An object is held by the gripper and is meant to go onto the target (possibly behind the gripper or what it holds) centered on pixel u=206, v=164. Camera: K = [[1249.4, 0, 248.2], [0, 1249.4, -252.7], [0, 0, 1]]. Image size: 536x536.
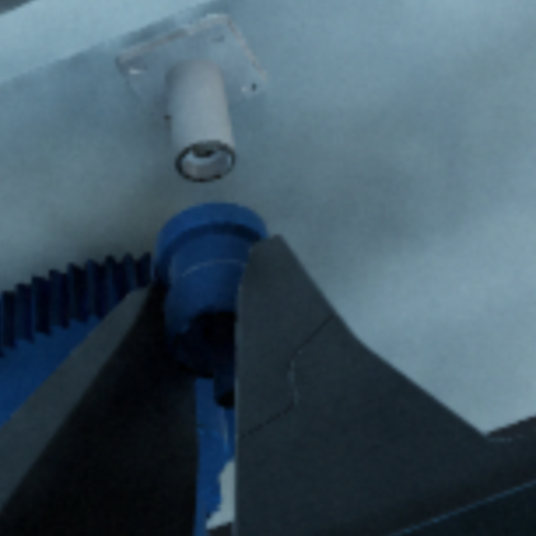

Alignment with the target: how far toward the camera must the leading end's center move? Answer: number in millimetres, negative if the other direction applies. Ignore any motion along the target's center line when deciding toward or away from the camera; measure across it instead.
-0.5
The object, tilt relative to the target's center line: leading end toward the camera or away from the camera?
away
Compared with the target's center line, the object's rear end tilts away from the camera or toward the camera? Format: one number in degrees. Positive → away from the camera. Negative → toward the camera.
-8
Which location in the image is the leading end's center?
(211, 240)
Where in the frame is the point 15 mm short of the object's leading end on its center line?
(224, 342)
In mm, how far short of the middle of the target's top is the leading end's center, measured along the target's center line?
11.9 mm
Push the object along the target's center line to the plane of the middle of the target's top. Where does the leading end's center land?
(201, 162)
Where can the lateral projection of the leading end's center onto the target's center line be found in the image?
(217, 241)
